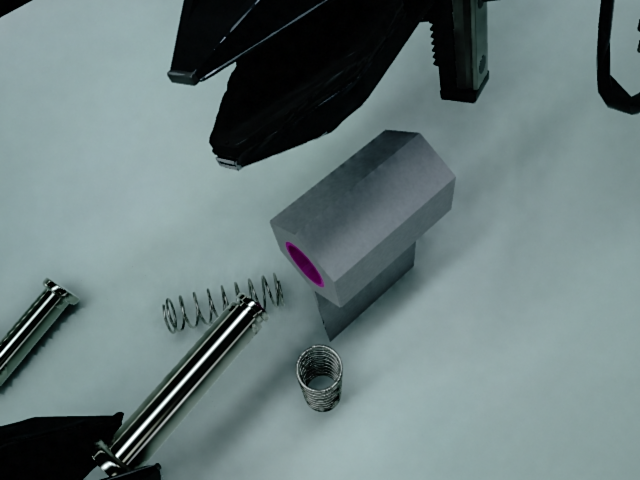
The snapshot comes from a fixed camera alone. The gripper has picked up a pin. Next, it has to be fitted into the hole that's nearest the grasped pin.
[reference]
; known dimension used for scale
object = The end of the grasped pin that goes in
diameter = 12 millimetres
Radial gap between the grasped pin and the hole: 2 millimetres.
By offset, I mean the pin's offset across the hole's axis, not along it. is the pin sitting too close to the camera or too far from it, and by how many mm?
too close to the camera, 3.5 mm
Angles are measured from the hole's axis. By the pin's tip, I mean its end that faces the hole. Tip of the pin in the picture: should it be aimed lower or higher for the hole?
lower
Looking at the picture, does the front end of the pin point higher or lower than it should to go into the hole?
higher
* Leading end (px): (255, 304)
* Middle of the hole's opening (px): (304, 264)
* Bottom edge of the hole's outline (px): (320, 284)
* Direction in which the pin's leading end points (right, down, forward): [0.63, -0.72, 0.29]
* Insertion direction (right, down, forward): [0.74, -0.61, 0.27]
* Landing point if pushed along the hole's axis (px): (305, 262)
